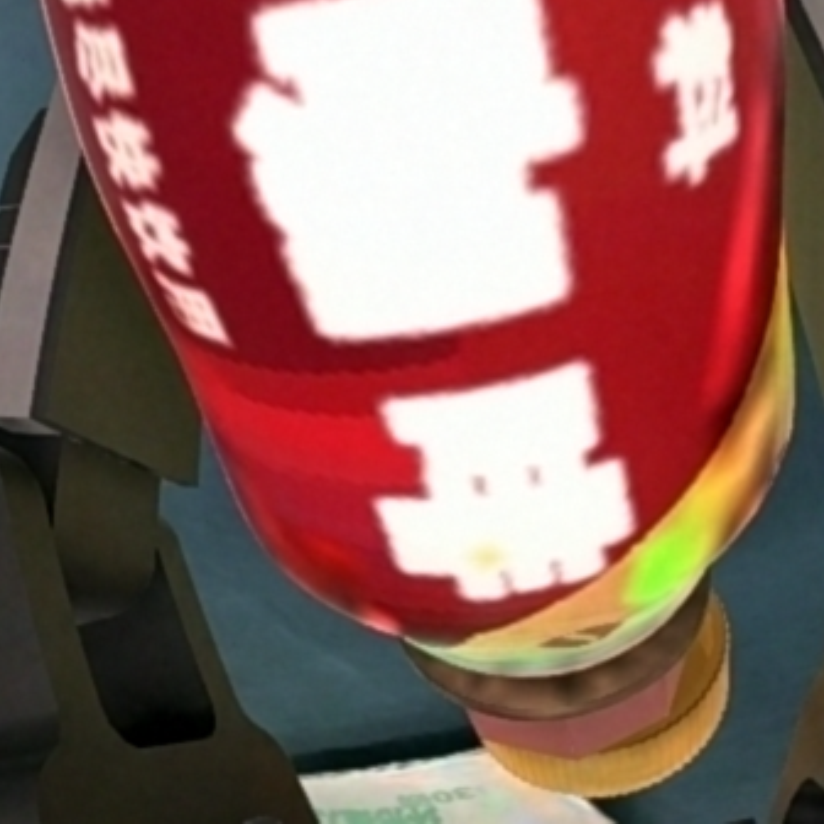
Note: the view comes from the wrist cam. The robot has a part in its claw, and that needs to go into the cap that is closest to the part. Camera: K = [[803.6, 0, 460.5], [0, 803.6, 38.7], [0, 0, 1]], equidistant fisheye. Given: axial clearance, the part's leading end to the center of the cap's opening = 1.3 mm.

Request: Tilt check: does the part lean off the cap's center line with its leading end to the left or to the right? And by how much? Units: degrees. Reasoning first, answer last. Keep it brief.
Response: Leading end at (568, 660)
50 mm back along its center line: (501, 376)
If it were straight, that would be at (497, 379)
The difference has a component of 4.3 px to the right
At about 10.87 px/mm, that's 4.3 / 10.87 = 0.4 mm
Its tail end leans asin(0.4 / 50) = 0° that way
So: 0 deg

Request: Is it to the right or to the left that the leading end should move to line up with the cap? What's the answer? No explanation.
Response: right

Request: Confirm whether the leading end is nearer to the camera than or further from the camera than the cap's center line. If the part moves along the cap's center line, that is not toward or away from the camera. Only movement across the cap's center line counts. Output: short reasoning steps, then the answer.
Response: Leading end at (568, 660), cap at (588, 640)
Gap along the axis ≈ 1.3 mm
Pushed straight in, it lands at (570, 665)
Its miss has a component of 20.5 px nearer to the camera
Scale that way ≈ 5.86 px/mm
Offset = 20.5 / 5.86 = 3.5 mm
So: nearer

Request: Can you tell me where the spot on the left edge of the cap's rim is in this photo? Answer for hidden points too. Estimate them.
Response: (466, 664)

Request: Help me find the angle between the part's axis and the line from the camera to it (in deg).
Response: 33 deg

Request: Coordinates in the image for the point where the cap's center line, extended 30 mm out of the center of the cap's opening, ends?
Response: (557, 499)

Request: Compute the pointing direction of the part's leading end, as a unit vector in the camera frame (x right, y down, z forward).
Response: [0.20, 0.96, 0.21]
